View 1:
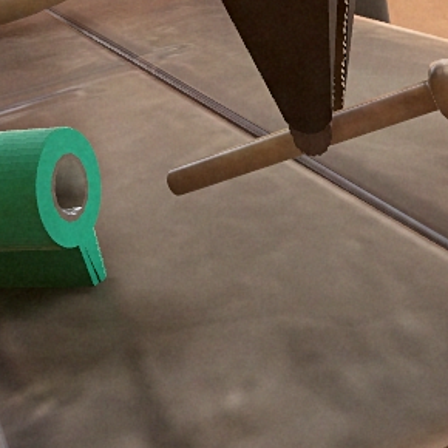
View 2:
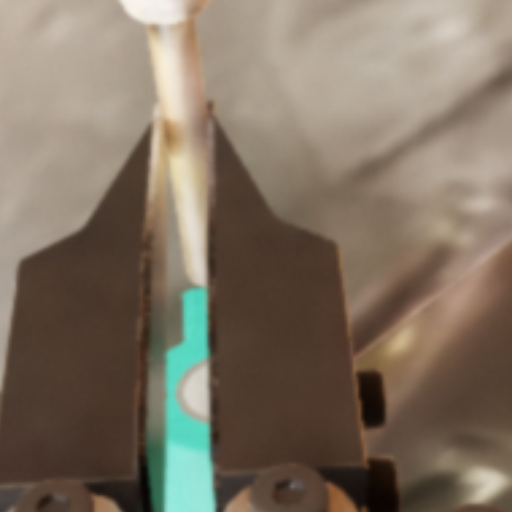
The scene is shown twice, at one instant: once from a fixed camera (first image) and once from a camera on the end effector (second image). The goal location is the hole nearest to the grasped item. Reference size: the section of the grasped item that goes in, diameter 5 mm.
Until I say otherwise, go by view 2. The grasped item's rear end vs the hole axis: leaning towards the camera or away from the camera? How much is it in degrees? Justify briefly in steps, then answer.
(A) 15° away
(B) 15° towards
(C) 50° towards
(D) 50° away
Leading end at [206, 271]
30 mm back along its center line: [184, 116]
If it were straight, that would be at [179, 69]
The difference has a component of 39.8 px towards the camera
At about 5.11 px/mm, that's 39.8 / 5.11 = 7.8 mm
Its rear end leans asin(7.8 / 30) = 15° that way, so its leading end points away from the camera
Answer: B
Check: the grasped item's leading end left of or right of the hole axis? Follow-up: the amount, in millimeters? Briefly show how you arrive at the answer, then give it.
Leading end at [206, 271], hole at [221, 389]
Gap along the axis ≈ 20.2 mm
Pushed straight in, it lands at [223, 388]
Its miss has a component of 2.1 px right
Scale that way ≈ 7.72 px/mm
Offset = 2.1 / 7.72 = 0.3 mm
Answer: right, 0.3 mm
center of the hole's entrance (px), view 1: [70, 187]
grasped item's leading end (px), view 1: [174, 182]
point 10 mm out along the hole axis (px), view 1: [121, 184]
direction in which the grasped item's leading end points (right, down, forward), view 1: [-0.87, 0.31, 0.38]
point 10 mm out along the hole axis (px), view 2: [213, 332]
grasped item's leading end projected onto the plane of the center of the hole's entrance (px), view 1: [69, 187]
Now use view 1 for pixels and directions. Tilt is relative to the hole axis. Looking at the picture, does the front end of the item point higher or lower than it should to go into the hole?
lower
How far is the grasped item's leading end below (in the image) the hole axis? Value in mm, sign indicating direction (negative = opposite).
0.1
